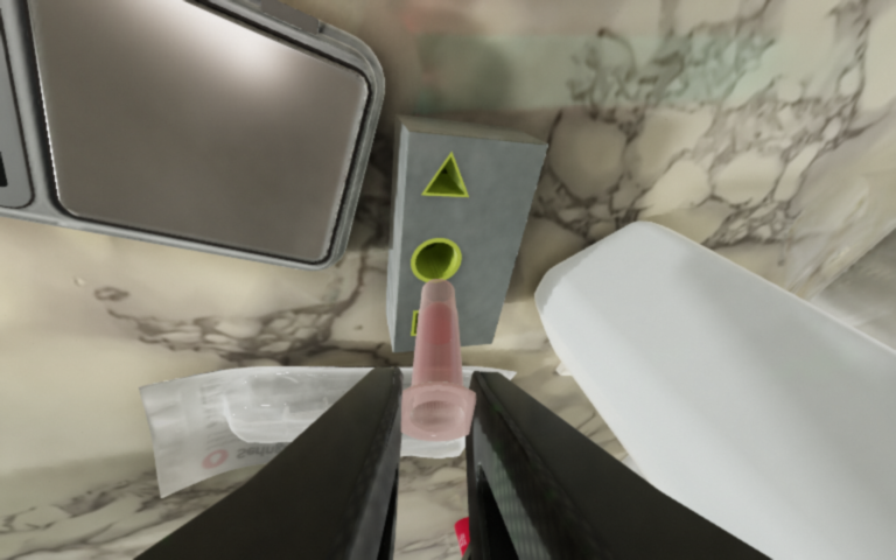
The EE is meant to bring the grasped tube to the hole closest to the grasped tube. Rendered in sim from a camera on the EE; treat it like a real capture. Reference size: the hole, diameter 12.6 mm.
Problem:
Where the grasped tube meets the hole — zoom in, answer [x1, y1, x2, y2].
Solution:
[310, 150, 570, 410]
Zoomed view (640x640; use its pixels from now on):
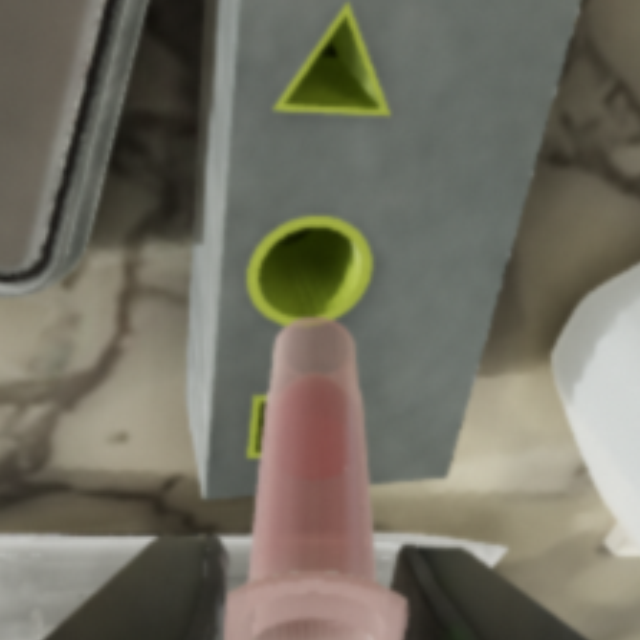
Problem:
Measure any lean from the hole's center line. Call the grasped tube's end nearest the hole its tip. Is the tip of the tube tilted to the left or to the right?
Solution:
The tip is tilted to the right.
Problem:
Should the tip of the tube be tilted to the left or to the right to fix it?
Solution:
The tip should be tilted to the left.
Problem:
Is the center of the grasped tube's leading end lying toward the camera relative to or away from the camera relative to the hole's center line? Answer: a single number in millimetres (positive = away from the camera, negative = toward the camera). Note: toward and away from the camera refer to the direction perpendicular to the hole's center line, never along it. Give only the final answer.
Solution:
-5.1
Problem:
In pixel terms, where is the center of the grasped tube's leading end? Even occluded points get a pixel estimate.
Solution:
[314, 349]
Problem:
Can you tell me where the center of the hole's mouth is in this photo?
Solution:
[310, 273]
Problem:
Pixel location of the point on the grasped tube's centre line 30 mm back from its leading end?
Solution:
[312, 623]
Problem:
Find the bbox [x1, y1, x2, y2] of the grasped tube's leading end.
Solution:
[274, 316, 355, 381]
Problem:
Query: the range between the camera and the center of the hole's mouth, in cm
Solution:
9.9 cm
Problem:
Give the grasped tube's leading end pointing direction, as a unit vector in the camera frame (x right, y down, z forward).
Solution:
[-0.02, -0.58, 0.81]
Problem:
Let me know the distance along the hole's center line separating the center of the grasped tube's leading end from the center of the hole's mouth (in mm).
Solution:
19.9 mm
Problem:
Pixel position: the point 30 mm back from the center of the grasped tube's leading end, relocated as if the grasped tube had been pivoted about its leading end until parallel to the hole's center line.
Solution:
[417, 607]
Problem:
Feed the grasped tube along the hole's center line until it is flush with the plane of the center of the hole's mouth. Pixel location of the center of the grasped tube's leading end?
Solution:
[274, 249]
